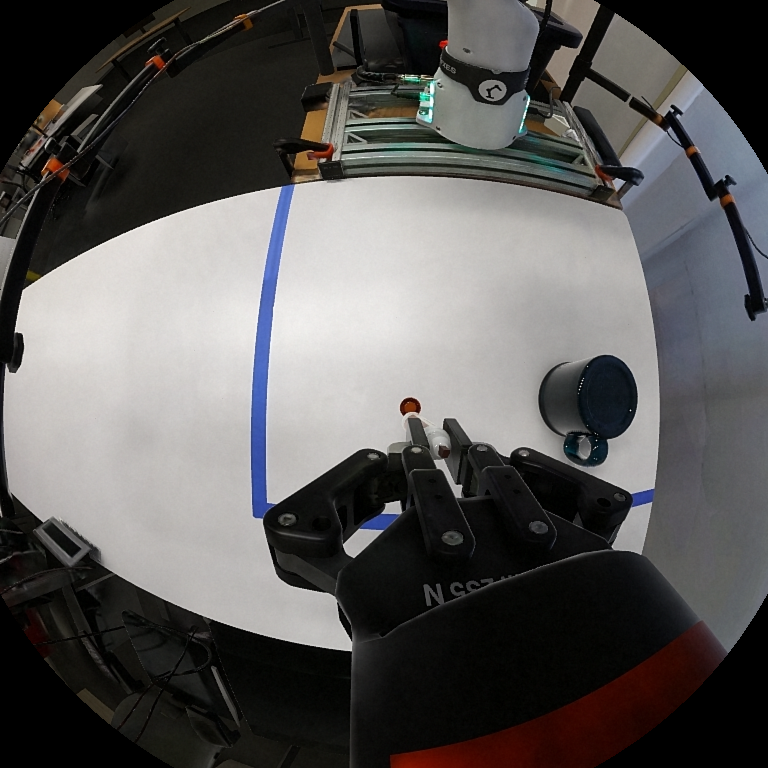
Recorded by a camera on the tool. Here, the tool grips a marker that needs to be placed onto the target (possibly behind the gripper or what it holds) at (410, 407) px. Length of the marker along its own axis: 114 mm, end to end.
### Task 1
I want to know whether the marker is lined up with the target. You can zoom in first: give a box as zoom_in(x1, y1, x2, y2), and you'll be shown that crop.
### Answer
zoom_in(350, 370, 450, 470)
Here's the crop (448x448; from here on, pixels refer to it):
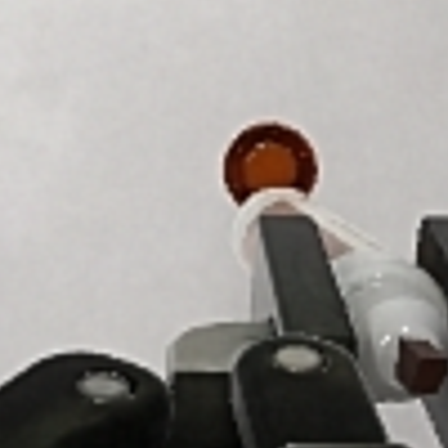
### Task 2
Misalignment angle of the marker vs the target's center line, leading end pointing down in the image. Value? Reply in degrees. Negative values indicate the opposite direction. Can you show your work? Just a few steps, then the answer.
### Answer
Leading end at (279, 235)
50 mm back along its center line: (325, 278)
If it were straight, that would be at (291, 252)
The difference has a component of 27.2 px down in the image
At about 6.84 px/mm, that's 27.2 / 6.84 = 4.0 mm
Its tail end leans asin(4.0 / 50) = 5° that way, so its leading end points up in the image
So: -5
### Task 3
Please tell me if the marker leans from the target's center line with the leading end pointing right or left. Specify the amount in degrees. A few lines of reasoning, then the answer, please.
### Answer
Leading end at (279, 235)
50 mm back along its center line: (325, 278)
If it were straight, that would be at (291, 252)
The difference has a component of 34.4 px right
At about 6.86 px/mm, that's 34.4 / 6.86 = 5.0 mm
Its tail end leans asin(5.0 / 50) = 6° that way, so its leading end points left
So: 6° left
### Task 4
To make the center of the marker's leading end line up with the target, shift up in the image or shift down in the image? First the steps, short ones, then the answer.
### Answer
Leading end at (279, 235), target at (271, 169)
Gap along the axis ≈ 6.0 mm
Pushed straight on, it lands at (278, 233)
Its miss has a component of 64.0 px down in the image
Scale that way ≈ 5.36 px/mm
Offset = 64.0 / 5.36 = 11.9 mm
So: up
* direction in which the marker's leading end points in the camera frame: [-0.04, 0.00, 1.00]
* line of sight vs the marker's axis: 11°
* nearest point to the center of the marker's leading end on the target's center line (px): (272, 169)
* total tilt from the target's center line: 7°
